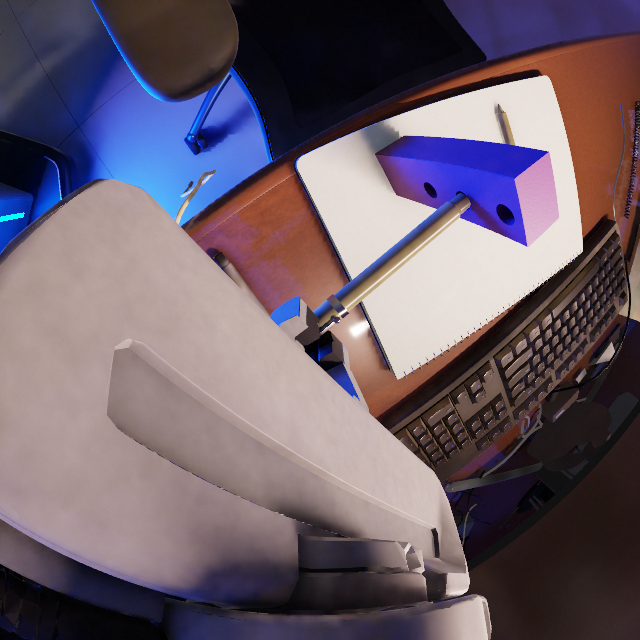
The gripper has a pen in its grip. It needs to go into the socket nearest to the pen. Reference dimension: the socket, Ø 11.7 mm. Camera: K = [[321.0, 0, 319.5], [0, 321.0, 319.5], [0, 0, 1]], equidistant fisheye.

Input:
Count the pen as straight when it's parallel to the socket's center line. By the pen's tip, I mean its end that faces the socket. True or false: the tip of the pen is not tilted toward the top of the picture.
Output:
False
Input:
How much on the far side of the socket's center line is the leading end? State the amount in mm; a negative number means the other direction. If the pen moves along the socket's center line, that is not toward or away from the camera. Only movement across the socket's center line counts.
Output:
-4.0
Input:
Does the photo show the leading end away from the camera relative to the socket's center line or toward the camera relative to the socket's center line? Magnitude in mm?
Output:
Toward, 4.0 mm
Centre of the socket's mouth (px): (463, 200)
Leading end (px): (464, 199)
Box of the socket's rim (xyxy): [455, 191, 471, 209]
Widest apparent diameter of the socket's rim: 22 px
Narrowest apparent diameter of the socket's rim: 11 px
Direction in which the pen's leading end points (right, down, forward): [0.76, -0.64, -0.07]
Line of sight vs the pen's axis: 60°
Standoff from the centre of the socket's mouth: 1.4 mm
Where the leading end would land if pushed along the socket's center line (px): (466, 198)
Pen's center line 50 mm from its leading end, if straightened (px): (394, 252)
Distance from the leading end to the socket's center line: 4.0 mm
